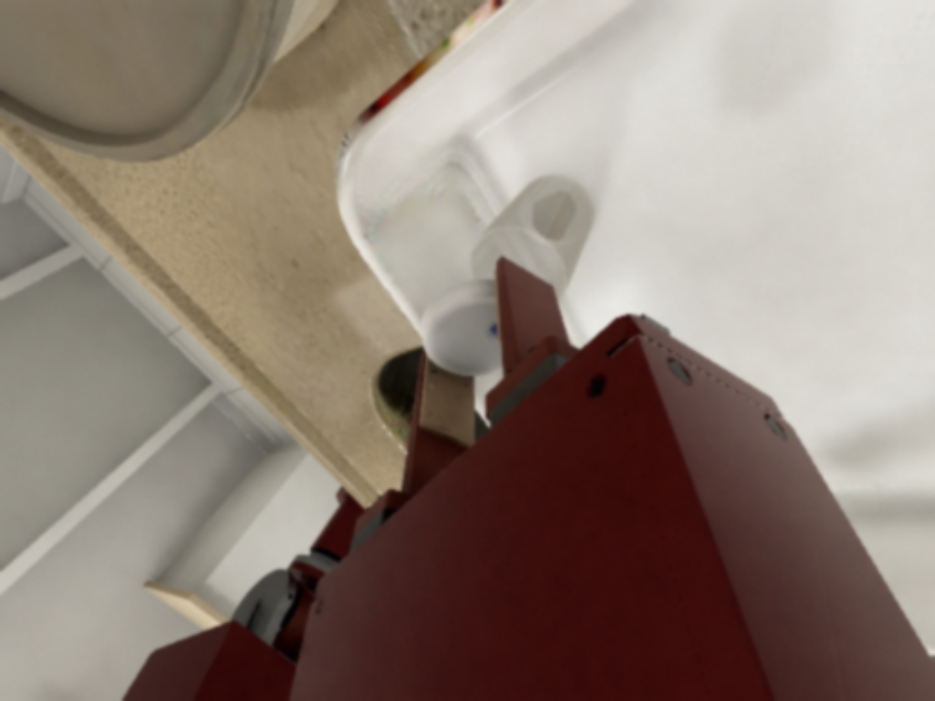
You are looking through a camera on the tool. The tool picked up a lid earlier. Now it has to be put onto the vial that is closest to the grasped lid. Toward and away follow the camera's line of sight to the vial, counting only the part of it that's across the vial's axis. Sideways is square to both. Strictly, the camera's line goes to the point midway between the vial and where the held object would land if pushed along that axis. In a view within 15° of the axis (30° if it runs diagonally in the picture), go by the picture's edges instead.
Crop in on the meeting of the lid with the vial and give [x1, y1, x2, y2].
[370, 180, 640, 450]
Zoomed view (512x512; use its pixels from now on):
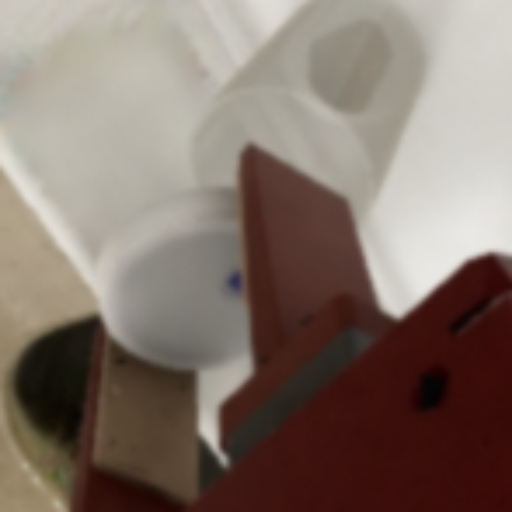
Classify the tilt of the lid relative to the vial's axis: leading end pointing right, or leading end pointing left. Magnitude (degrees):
27° left
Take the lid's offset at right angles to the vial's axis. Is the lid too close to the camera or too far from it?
Too far
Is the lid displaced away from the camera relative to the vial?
Yes
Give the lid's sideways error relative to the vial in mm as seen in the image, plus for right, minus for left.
-2 mm
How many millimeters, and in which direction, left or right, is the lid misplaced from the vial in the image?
2 mm, left
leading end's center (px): [205, 270]
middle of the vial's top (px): [277, 176]
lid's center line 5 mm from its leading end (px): [208, 287]
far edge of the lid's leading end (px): [168, 339]
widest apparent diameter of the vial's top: 196 px
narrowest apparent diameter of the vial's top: 158 px
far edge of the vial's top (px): [237, 238]
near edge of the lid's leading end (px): [249, 189]
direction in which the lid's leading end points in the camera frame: [-0.08, -0.73, 0.68]
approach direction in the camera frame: [0.40, -0.63, 0.67]
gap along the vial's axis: 17 mm
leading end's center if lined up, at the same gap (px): [247, 224]
